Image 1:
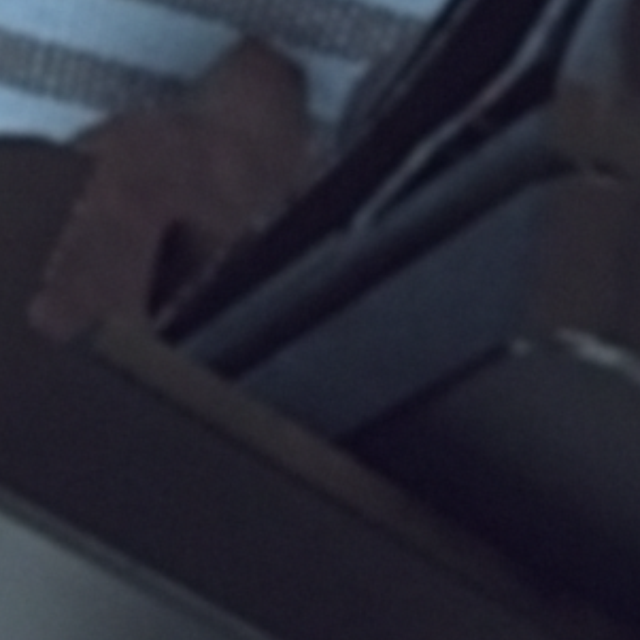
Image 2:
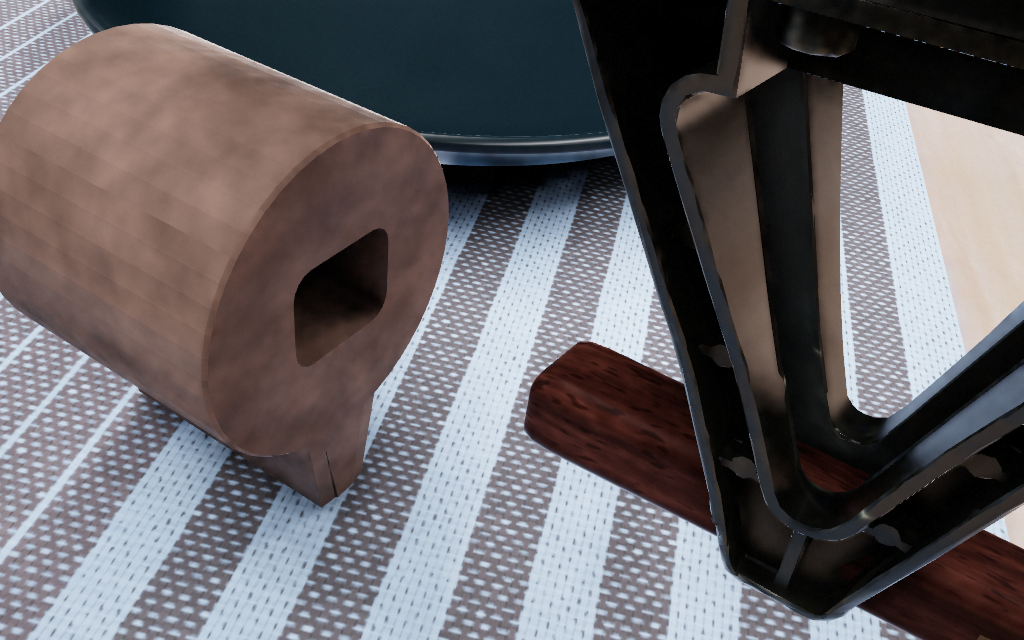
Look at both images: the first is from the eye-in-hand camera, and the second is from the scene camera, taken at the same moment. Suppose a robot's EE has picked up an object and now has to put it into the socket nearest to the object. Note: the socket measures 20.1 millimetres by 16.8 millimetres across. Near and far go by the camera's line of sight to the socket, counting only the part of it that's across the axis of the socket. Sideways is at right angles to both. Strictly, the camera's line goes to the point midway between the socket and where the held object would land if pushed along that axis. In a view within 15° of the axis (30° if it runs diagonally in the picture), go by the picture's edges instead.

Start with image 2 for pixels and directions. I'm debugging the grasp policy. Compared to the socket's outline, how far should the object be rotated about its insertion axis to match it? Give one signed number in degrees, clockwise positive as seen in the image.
-7°
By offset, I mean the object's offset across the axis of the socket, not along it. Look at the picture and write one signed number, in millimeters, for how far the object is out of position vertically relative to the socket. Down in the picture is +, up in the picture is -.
-2.5 mm
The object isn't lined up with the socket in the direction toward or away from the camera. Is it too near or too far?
Too far
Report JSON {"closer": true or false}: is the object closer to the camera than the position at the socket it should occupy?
{"closer": false}
